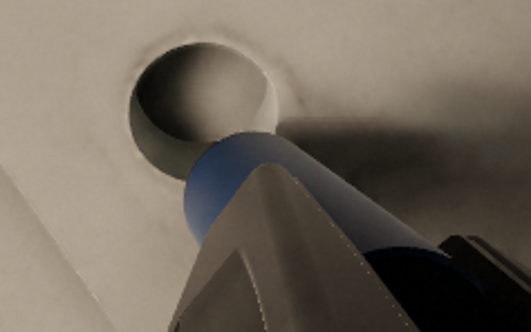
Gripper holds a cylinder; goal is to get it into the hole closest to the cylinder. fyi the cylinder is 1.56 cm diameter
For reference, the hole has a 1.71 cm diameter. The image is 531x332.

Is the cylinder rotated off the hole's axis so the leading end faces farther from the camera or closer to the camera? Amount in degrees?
farther, 9.8°
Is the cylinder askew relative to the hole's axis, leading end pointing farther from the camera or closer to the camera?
farther
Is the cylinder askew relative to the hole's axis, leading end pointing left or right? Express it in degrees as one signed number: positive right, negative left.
-8.8
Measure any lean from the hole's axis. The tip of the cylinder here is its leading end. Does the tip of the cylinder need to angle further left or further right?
Further right
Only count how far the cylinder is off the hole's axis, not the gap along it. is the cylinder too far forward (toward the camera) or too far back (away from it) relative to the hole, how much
too far back, 8 mm
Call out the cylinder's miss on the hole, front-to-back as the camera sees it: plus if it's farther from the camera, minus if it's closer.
+8 mm
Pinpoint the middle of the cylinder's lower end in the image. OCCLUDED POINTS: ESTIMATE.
(251,198)
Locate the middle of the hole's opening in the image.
(203,115)
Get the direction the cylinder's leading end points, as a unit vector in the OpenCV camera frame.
[-0.14, -0.16, 0.98]
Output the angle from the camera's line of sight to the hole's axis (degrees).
19.2°
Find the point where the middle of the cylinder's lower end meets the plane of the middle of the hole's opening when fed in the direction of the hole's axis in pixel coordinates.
(247,174)
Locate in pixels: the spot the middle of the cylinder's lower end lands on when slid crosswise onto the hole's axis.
(204,136)
